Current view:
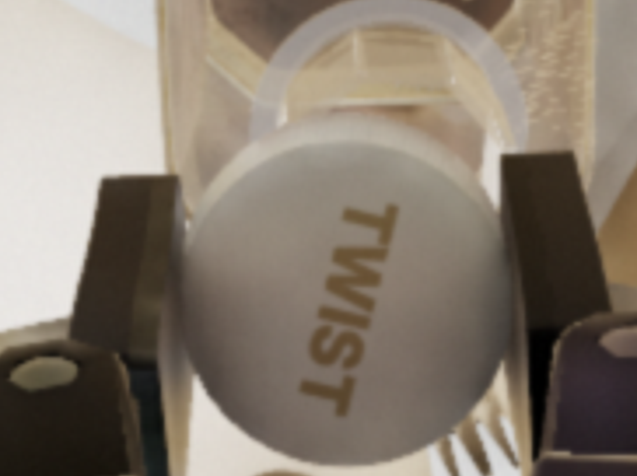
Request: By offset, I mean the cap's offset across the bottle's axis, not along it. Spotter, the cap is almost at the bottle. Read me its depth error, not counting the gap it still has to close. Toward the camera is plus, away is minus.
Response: -2 mm
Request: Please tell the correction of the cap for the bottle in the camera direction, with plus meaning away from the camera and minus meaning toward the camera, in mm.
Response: -2 mm
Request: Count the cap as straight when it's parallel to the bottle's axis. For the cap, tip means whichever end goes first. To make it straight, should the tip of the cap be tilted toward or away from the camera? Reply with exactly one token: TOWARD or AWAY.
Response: TOWARD
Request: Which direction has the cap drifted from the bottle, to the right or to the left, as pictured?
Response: It has drifted to the left.
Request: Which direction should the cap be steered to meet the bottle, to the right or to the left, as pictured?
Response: It should be steered to the right.
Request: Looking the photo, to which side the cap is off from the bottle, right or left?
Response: Left
